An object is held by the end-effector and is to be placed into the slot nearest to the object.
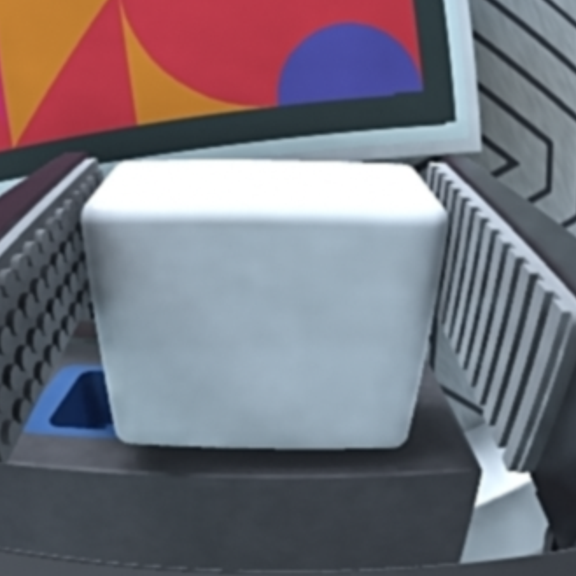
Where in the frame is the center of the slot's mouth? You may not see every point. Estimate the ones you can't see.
(183, 399)
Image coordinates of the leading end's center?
(261, 410)
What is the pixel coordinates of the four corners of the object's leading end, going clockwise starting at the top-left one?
(139, 371), (385, 375), (405, 451), (117, 447)
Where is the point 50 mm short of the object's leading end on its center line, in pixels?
(265, 180)
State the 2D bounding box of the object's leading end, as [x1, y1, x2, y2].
[117, 371, 405, 451]
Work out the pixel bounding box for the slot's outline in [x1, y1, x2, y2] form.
[44, 370, 312, 433]
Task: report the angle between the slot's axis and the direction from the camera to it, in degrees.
61 degrees
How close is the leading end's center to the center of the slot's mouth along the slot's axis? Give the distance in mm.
6 mm
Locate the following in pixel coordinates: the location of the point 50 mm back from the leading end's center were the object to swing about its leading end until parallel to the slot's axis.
(256, 169)
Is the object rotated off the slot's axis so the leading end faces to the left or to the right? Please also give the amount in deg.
left, 1 degree
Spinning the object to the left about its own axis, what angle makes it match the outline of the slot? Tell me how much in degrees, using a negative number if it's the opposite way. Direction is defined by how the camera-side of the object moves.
+1
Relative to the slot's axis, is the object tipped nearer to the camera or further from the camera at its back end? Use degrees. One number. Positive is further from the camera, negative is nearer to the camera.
-11
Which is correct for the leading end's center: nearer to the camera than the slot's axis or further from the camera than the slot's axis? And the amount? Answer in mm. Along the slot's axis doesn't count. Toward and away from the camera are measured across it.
nearer, 17 mm
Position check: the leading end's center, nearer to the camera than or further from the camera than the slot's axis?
nearer
